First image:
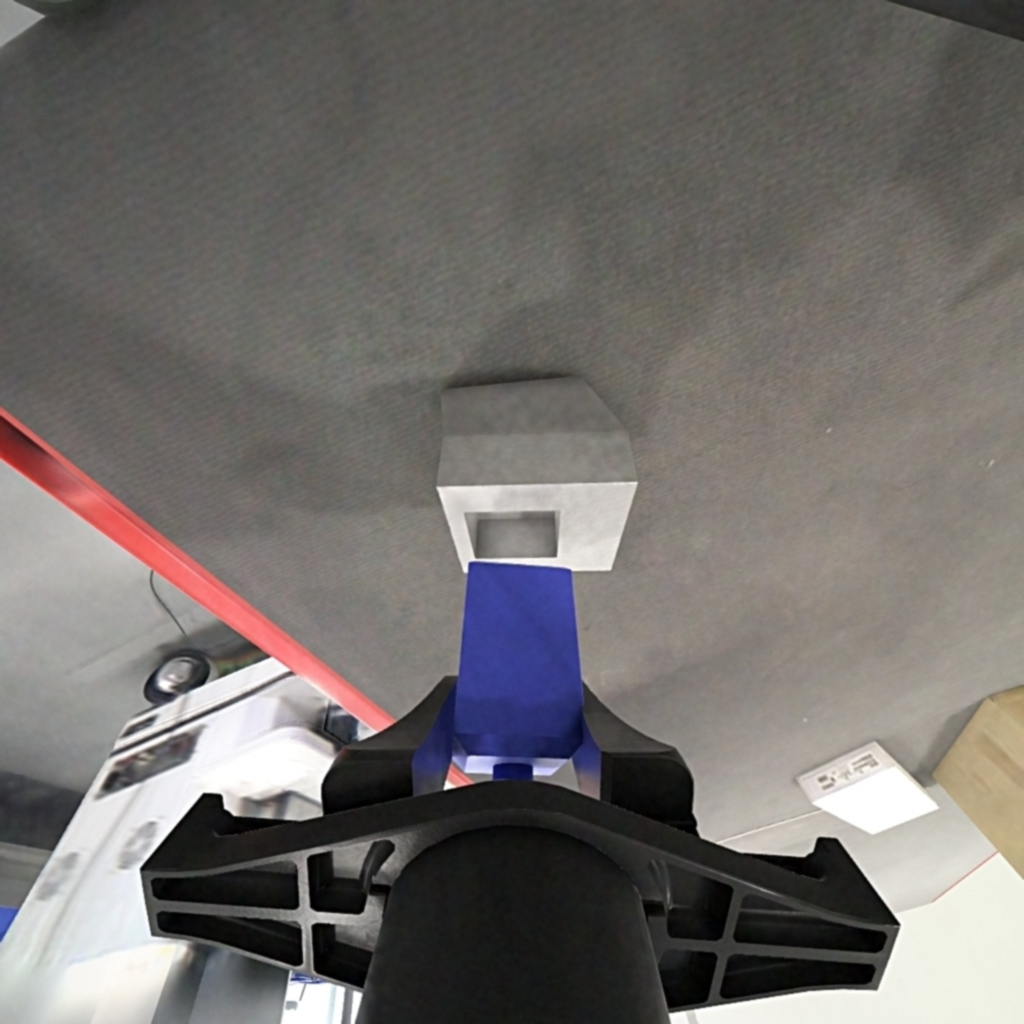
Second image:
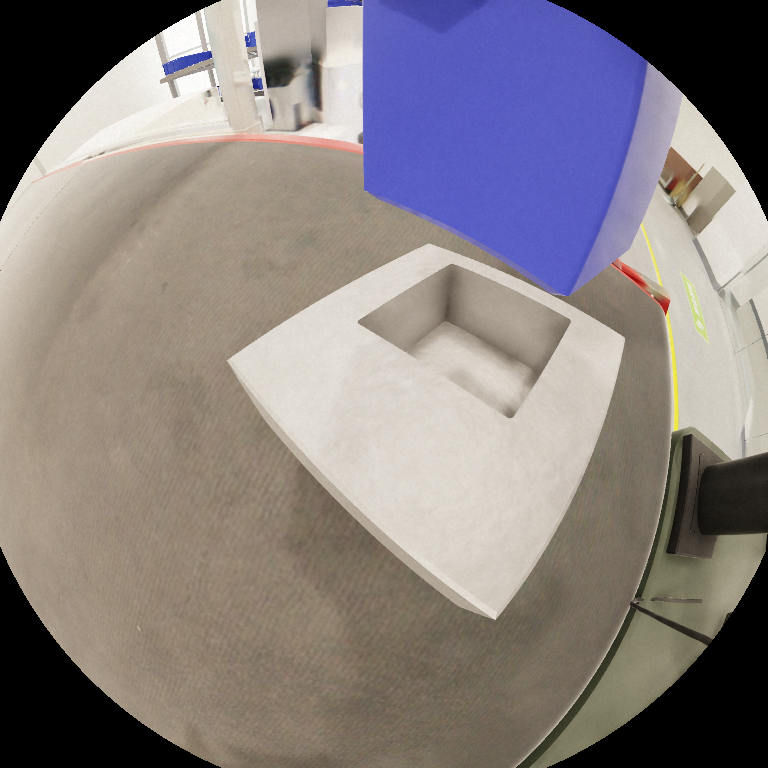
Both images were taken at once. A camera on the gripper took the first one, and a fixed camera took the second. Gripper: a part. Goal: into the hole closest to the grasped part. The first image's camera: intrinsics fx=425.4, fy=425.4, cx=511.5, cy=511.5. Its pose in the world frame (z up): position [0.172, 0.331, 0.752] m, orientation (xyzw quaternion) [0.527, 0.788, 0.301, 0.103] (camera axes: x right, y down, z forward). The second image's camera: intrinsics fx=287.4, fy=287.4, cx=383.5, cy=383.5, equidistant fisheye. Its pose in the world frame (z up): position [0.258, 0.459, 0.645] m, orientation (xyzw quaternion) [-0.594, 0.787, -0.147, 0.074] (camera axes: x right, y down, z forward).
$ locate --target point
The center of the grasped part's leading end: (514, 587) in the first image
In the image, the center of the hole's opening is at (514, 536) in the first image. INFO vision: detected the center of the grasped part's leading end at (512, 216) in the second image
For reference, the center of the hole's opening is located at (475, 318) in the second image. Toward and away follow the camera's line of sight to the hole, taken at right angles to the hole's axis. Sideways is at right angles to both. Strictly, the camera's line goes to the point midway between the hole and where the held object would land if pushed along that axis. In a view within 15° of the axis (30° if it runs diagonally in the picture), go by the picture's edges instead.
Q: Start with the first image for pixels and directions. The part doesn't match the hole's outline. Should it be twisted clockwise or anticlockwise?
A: anticlockwise

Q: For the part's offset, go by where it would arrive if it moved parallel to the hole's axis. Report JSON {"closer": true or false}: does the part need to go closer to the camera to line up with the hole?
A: {"closer": false}

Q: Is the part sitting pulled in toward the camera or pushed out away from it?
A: Pulled in toward the camera, 4.8 mm.

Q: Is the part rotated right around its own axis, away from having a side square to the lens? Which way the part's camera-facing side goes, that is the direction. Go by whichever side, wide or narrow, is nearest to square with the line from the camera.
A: Yes

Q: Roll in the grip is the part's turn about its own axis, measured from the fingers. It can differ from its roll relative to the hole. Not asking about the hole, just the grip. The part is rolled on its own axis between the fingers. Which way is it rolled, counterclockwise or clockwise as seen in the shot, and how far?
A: Clockwise, 8°

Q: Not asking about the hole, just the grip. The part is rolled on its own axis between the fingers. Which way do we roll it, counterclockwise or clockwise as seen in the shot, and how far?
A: Counterclockwise, 8°

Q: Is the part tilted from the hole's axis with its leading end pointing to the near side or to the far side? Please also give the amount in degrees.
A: Far side, 5°

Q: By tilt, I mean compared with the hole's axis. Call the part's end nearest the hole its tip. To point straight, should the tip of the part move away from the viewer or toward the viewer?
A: toward
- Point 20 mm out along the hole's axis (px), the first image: (513, 570)
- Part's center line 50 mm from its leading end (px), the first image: (513, 696)
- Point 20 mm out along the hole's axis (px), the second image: (487, 254)
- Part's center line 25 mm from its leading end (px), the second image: (536, 108)
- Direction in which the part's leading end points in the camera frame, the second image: [-0.01, 0.58, 0.82]
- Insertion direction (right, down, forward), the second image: [0.05, 0.63, 0.78]
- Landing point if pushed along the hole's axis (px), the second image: (488, 326)
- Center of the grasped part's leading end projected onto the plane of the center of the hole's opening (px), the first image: (514, 532)

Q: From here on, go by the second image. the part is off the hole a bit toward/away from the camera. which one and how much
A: toward, 2.3 mm

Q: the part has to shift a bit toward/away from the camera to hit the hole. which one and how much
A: away, 2.3 mm
